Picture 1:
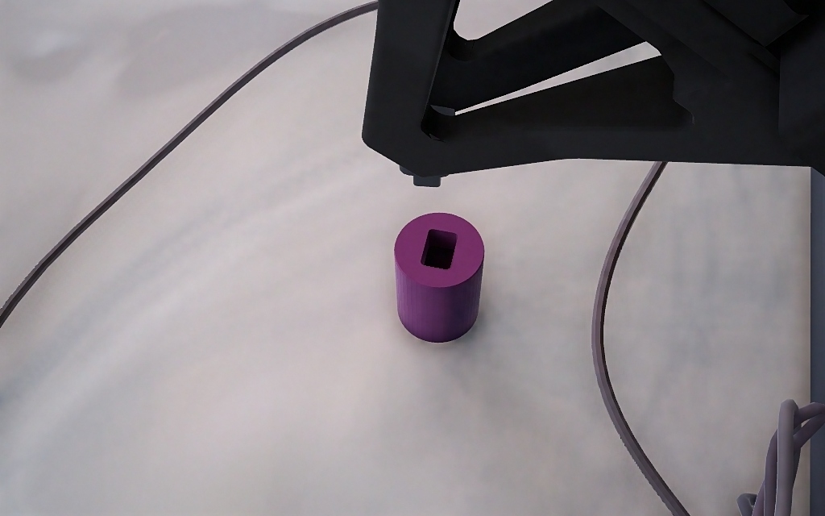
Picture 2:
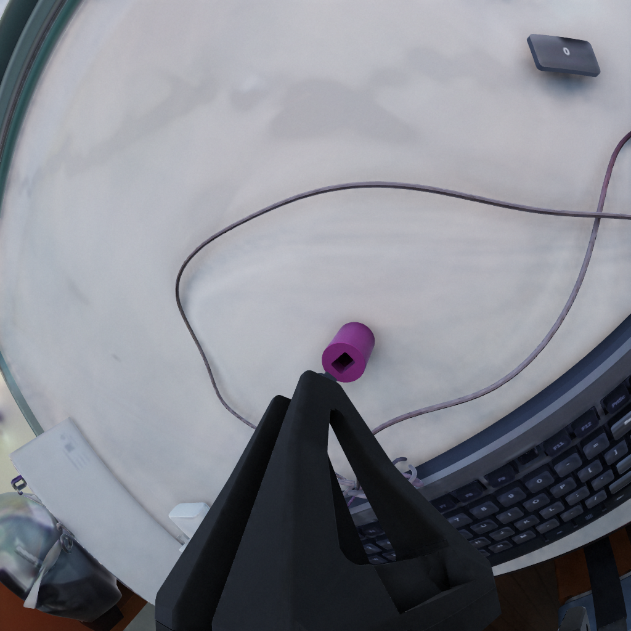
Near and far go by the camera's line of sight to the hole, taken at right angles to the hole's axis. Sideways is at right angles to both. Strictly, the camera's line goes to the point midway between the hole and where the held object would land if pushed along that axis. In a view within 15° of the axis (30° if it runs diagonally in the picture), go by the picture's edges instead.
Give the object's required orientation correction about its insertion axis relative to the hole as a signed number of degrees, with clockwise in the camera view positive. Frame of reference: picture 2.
7°

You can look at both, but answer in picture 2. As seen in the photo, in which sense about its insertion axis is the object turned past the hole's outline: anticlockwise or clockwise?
anticlockwise

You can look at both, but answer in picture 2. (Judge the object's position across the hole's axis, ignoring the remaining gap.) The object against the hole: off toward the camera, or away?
toward the camera

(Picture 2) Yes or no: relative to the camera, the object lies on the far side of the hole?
No

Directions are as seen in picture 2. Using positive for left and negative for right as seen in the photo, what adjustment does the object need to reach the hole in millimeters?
-2 mm
